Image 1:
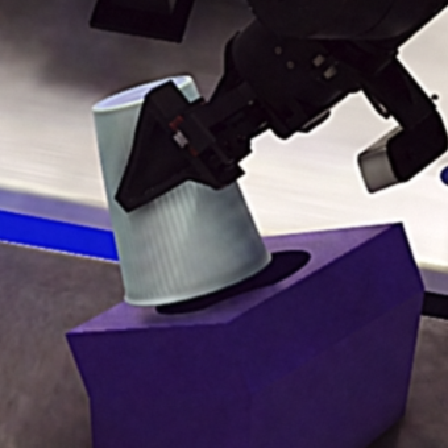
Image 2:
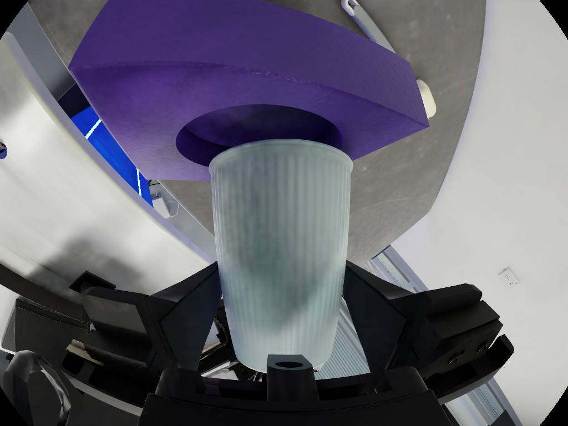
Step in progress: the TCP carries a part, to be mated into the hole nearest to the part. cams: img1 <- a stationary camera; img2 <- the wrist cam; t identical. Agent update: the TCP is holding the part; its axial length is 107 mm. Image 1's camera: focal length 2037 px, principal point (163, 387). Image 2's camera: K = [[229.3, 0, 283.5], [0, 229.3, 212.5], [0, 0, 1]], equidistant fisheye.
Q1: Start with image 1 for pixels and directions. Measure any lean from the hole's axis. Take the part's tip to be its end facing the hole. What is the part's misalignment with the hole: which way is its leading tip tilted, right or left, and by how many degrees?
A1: Left, 3 degrees
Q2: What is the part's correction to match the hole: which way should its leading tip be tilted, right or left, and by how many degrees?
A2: Right, 3 degrees
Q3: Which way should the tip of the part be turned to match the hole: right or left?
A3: Right
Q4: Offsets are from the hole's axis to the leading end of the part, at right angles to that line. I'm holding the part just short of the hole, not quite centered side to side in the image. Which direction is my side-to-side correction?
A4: Rightward.
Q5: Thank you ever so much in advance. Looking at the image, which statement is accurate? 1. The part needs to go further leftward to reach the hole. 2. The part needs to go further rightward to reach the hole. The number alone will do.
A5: 2
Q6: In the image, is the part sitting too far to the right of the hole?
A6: No
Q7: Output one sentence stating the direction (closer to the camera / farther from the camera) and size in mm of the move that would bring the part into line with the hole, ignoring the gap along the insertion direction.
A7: Move it 3.2 mm farther from the camera.
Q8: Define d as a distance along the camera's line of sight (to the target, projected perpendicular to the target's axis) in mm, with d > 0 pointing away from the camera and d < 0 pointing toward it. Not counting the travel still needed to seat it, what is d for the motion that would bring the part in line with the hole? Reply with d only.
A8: 3.2
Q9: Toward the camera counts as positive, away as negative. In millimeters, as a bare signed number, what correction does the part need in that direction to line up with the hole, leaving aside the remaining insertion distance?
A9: -3.2
